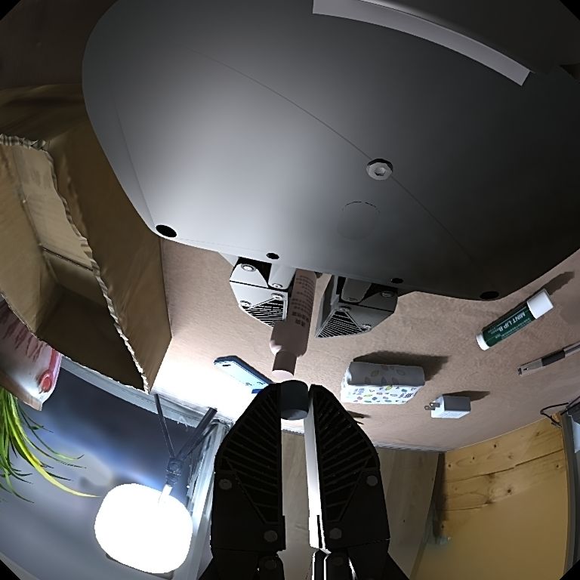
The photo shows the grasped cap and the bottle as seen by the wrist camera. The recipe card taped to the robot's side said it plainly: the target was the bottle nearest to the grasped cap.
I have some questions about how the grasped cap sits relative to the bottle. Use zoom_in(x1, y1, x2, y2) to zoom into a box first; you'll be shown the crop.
zoom_in(250, 350, 350, 450)
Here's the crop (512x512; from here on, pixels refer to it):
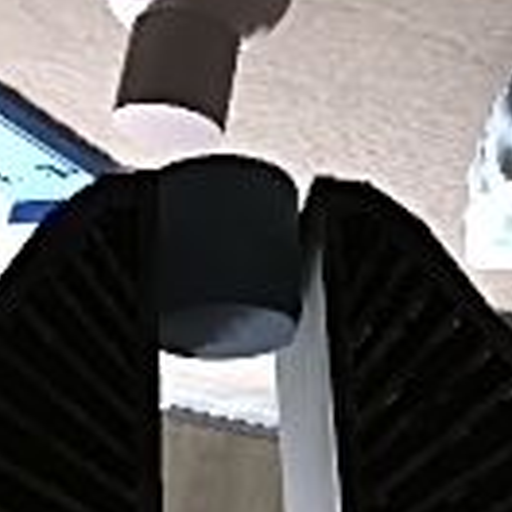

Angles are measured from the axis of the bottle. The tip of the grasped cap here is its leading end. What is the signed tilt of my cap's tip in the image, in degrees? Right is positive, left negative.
-10°

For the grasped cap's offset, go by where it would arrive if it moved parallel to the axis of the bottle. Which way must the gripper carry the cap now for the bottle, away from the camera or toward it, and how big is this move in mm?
Away from the camera, 6 mm.

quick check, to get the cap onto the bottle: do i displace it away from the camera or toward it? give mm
away from the camera, 6 mm

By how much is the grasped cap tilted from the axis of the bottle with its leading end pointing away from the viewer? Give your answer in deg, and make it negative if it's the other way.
9

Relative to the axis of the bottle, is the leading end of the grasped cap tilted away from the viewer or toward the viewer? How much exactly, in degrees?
9° away
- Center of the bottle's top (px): (167, 128)
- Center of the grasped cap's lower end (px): (217, 190)
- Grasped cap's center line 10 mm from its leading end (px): (221, 284)
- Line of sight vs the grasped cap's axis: 61°
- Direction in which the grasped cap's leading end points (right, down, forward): [-0.03, -0.65, 0.76]
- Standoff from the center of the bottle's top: 8 mm
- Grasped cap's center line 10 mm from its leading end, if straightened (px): (200, 288)
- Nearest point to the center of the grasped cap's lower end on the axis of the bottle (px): (153, 201)
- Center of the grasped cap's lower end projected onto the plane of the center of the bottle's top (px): (230, 114)
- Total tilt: 13°
